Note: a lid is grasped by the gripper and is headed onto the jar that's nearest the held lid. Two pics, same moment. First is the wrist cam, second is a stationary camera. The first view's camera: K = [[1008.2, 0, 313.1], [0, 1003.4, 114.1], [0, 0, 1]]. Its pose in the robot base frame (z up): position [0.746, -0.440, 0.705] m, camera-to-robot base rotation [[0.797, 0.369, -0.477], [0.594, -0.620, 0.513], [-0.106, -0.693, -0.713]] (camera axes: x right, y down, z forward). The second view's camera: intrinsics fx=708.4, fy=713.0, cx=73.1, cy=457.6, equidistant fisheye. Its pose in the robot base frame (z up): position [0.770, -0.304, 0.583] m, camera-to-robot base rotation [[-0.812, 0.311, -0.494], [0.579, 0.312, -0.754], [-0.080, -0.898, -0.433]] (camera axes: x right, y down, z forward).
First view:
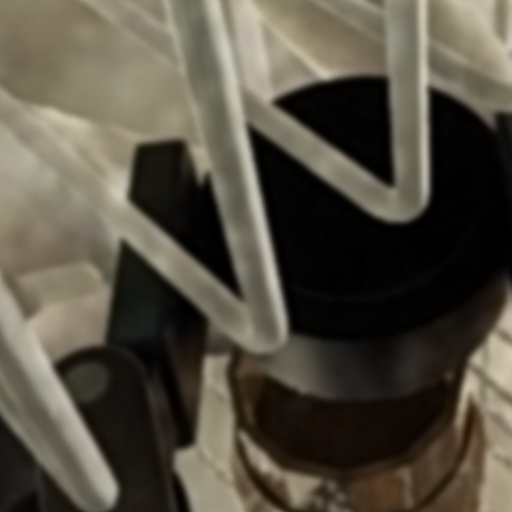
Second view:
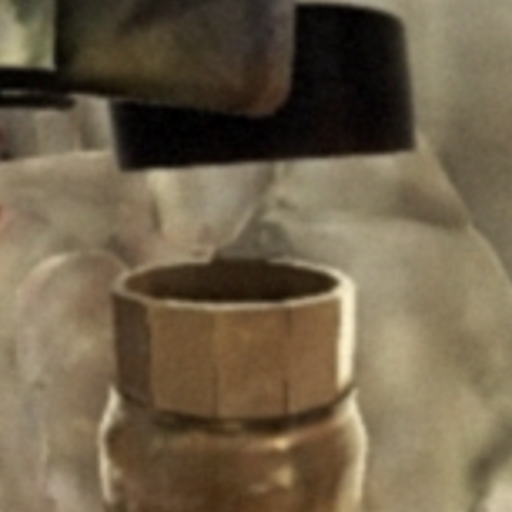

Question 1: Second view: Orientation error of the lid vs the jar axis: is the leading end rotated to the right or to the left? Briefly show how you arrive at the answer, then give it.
Leading end at (266, 156)
10 mm back along its center line: (258, 88)
If it were straight, that would be at (263, 88)
The difference has a component of 5.0 px to the left
At about 6.93 px/mm, that's 5.0 / 6.93 = 0.7 mm
Its upper end leans asin(0.7 / 10) = 4° that way, so its leading end points to the right
So: Right
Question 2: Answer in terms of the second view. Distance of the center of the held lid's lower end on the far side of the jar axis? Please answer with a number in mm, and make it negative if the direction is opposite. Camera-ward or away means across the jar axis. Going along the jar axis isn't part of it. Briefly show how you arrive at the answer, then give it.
The second view: leading end at (266, 156), jar at (231, 277)
The first view: leading end at (362, 263), jar at (344, 365)
Let g be the gap along the axis, d the offset away from the second view's camera, and s the offset to the right in the second view
s ≈ 5.7 mm
In the second view it looks 17.9 mm out along the axis: 0.98 g + 0.2 d - 0.01 s = 17.9
In the first view it looks 5.1 mm across the axis (right is positive): -1.0 d + 0.05 s = 5.1
Solving: g = 19.3 mm, d = -4.8 mm
So: -4.8
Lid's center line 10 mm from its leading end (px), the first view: (357, 226)
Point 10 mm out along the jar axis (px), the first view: (339, 332)
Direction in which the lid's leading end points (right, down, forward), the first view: [0.11, 0.64, 0.76]
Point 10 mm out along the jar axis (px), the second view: (230, 215)
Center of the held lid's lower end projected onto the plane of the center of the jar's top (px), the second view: (268, 284)
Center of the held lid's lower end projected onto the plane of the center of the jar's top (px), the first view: (370, 331)
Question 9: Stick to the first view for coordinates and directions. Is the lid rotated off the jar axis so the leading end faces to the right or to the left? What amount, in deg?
0°
